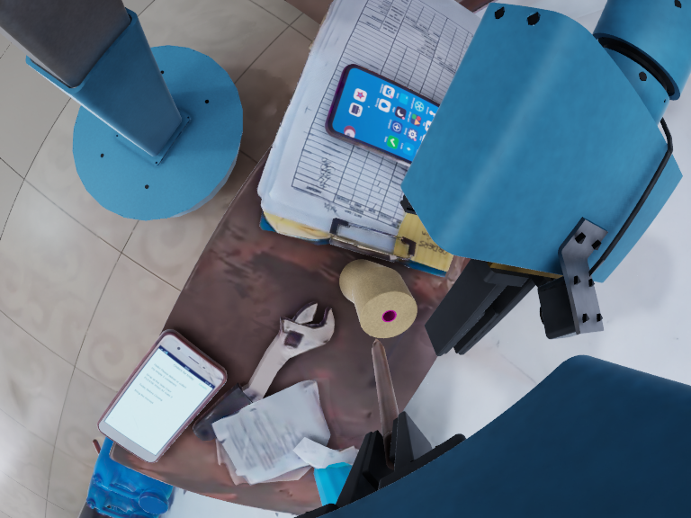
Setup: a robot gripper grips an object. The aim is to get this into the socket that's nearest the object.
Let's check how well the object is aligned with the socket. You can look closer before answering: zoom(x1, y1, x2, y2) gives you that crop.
zoom(330, 290, 430, 390)
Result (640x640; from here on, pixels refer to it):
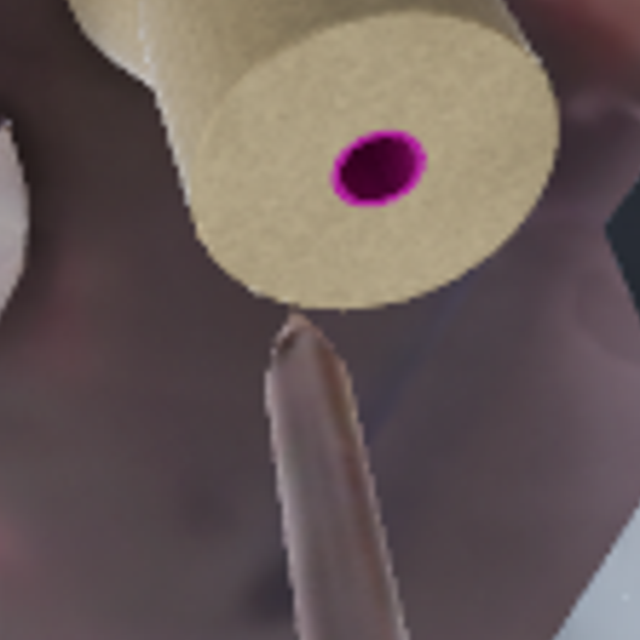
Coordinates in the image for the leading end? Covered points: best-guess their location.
[294, 314]
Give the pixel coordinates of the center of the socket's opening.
[378, 169]
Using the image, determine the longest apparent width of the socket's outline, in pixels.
80
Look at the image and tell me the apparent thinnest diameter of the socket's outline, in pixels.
59
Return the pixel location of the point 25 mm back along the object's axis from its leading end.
[309, 397]
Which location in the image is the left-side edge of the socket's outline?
[340, 183]
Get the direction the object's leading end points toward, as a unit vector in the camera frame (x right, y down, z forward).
[0.02, -0.15, 0.99]
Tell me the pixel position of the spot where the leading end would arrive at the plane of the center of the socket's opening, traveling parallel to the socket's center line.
[278, 267]
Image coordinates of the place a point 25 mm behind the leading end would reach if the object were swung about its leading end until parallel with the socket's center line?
[340, 449]
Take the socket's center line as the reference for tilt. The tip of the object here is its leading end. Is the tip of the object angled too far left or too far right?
Too far right
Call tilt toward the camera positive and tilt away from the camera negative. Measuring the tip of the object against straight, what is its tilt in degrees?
-21°
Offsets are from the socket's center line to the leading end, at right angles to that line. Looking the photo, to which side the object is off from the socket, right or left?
Left
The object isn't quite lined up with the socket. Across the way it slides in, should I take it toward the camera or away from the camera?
toward
